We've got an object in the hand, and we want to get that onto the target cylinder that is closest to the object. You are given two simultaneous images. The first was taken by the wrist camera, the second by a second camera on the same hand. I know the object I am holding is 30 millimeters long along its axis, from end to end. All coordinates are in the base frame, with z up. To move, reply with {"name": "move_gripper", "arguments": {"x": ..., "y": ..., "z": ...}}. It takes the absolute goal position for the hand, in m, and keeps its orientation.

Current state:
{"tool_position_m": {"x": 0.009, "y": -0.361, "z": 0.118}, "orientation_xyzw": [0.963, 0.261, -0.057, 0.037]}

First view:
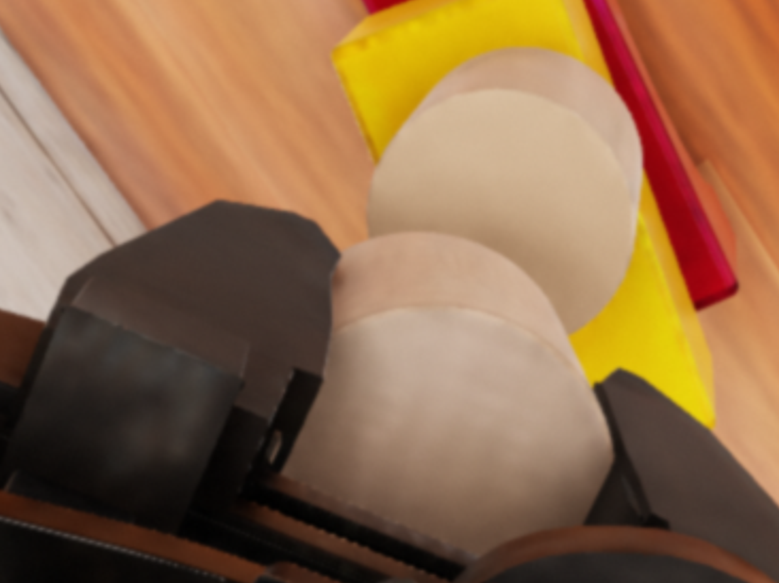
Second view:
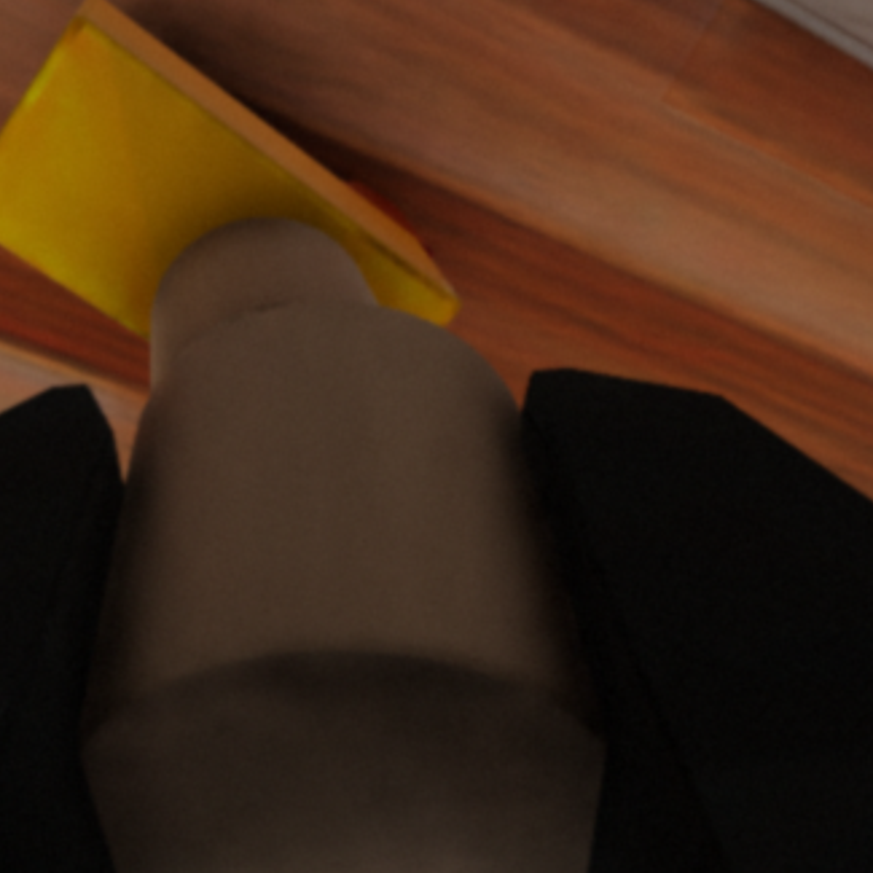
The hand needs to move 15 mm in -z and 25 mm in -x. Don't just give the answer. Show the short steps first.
Now at {"x": 0.009, "y": -0.361, "z": 0.118}
Move by {"x": -0.025, "y": 0.000, "z": -0.015}
x: 0.009 - 0.025 = -0.016
y: -0.361 + 0.000 = -0.361
z: 0.118 - 0.015 = 0.103
Final answer: {"name": "move_gripper", "arguments": {"x": -0.016, "y": -0.361, "z": 0.103}}
